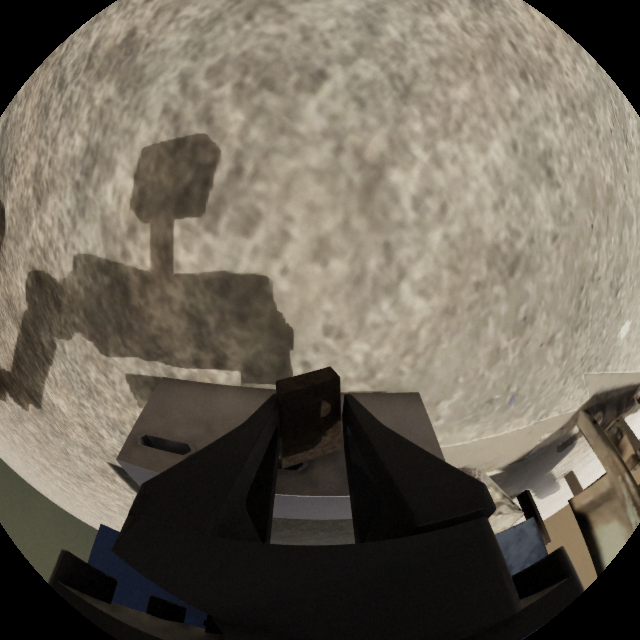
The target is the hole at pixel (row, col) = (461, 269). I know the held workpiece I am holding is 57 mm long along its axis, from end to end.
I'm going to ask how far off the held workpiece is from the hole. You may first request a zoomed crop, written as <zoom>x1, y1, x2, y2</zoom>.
<zoom>220, 250, 480, 510</zoom>
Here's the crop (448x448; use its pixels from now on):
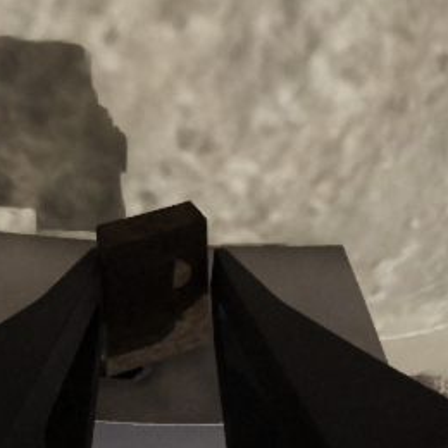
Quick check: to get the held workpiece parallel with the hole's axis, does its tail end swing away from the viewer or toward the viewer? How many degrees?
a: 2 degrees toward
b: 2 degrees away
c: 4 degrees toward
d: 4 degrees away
c
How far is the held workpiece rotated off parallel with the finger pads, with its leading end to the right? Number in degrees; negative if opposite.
2
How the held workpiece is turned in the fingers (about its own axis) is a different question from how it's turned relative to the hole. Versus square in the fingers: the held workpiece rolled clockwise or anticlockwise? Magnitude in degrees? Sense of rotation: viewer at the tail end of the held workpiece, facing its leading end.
anticlockwise, 23 degrees
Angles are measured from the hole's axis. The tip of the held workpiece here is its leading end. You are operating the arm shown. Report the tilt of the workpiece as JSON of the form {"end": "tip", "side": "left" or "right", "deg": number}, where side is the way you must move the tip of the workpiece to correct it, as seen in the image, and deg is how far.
{"end": "tip", "side": "left", "deg": 4}
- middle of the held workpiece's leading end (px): [158, 359]
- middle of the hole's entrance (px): [86, 365]
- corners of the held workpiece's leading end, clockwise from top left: [106, 374], [206, 340], [208, 342], [107, 377]
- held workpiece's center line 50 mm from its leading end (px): [153, 242]
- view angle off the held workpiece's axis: 34 degrees
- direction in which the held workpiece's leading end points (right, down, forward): [0.00, 0.90, 0.44]
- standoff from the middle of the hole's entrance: 5.0 mm
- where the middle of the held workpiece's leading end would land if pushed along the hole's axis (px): [158, 366]
